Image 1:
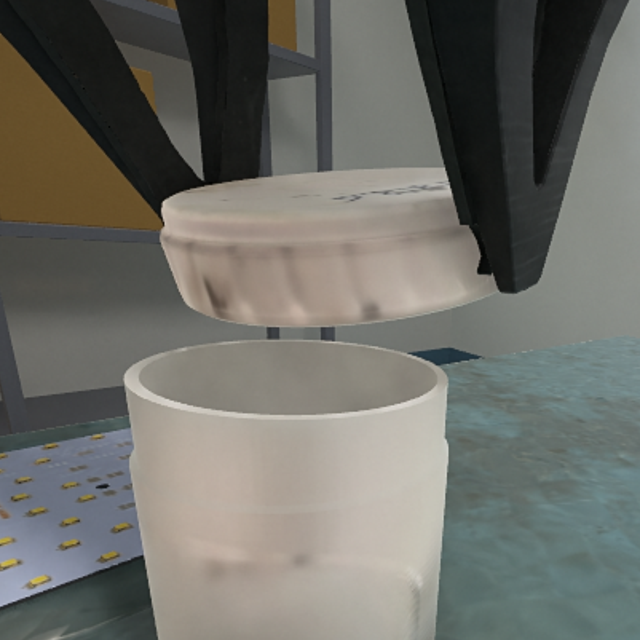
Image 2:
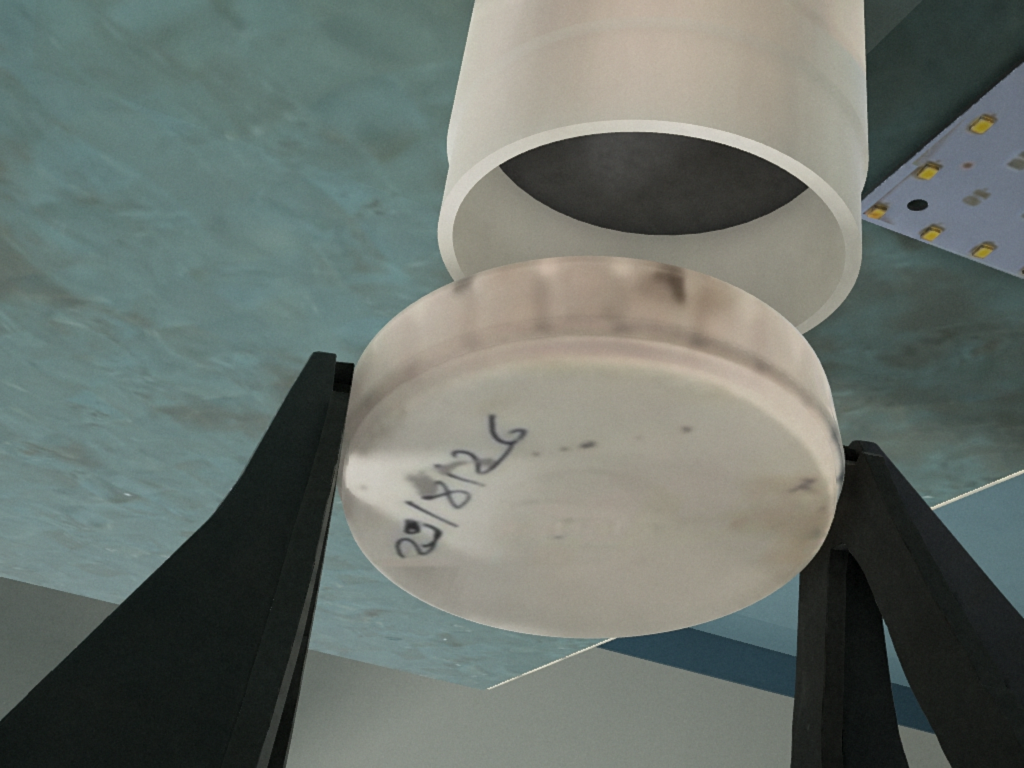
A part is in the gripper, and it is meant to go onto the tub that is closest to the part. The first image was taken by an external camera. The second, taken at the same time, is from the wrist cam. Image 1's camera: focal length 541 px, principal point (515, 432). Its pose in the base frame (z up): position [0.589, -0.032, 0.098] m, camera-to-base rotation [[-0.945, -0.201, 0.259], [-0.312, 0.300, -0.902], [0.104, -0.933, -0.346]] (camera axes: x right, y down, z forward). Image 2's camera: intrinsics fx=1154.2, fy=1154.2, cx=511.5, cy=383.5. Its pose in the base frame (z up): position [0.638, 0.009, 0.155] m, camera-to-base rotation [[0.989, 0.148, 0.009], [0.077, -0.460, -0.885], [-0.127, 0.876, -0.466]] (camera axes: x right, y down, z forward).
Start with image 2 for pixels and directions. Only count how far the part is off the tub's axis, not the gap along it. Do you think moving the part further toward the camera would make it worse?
No
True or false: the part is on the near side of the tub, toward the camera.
False
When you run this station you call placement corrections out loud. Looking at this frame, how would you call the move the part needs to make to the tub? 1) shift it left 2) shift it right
2
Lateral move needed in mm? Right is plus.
5.4 mm
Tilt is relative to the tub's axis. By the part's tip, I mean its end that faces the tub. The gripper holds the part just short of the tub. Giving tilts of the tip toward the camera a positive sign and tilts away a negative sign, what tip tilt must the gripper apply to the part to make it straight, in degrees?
+12°
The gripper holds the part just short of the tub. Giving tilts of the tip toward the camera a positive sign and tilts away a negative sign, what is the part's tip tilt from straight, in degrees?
-12°
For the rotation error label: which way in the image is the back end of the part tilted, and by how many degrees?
Right, 5°
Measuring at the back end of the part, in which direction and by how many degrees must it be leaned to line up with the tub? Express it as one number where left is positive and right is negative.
+5°
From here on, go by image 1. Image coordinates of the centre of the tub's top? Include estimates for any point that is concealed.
(301, 370)
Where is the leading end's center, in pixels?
(364, 272)
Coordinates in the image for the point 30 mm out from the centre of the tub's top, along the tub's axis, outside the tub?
(295, 191)
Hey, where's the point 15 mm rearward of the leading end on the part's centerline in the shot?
(350, 188)
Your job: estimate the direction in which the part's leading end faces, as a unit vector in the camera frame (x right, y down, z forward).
[0.03, 0.86, 0.51]
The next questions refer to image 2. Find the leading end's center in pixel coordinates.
(585, 425)
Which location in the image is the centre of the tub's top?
(644, 261)
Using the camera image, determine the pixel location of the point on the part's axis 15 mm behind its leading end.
(586, 521)
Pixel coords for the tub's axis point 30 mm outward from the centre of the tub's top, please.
(624, 476)
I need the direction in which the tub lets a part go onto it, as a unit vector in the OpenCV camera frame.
[0.13, -0.88, 0.47]
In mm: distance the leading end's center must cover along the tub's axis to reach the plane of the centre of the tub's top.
17.2 mm
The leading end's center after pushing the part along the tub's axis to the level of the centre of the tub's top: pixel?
(597, 314)
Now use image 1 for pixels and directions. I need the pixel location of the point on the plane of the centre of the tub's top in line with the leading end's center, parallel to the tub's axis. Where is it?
(364, 360)
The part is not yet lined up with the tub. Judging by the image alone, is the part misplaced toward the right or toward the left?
Toward the right
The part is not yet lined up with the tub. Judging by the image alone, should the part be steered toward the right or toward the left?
Toward the left
